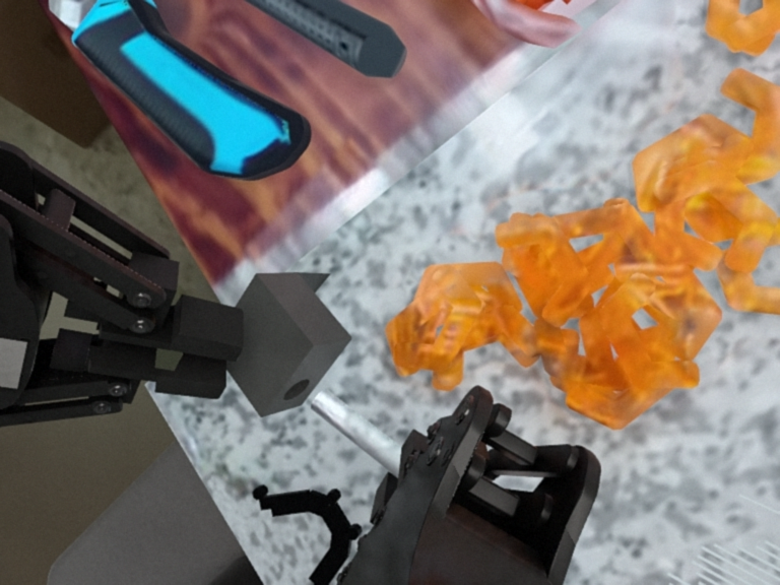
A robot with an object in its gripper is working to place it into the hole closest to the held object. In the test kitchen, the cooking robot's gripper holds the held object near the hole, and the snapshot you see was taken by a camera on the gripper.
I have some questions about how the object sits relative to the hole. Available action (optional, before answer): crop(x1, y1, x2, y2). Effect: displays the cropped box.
crop(240, 290, 450, 500)
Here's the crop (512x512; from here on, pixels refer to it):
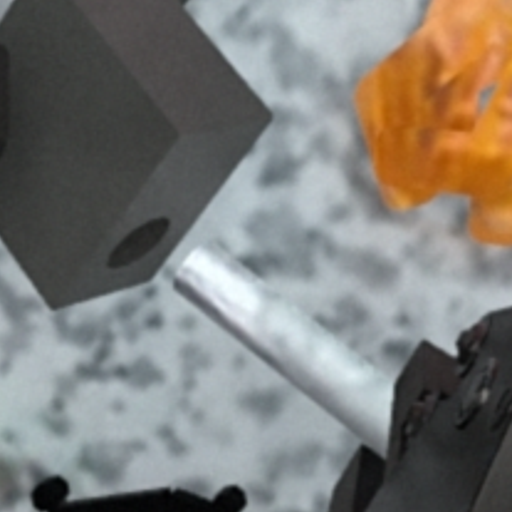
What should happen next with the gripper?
Tilt the object's back end 13.2° to the left, pivoting on its leading end. Shift the object 4 mm to the left and 7 mm further from the camera. Then push it straight in.
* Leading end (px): (193, 265)
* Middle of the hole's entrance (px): (139, 243)
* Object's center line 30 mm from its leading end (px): (374, 408)
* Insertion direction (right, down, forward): [-0.62, -0.68, 0.38]
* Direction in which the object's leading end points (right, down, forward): [-0.78, -0.53, 0.32]
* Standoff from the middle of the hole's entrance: 10 mm
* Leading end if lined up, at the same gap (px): (180, 297)
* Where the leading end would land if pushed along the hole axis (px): (150, 209)
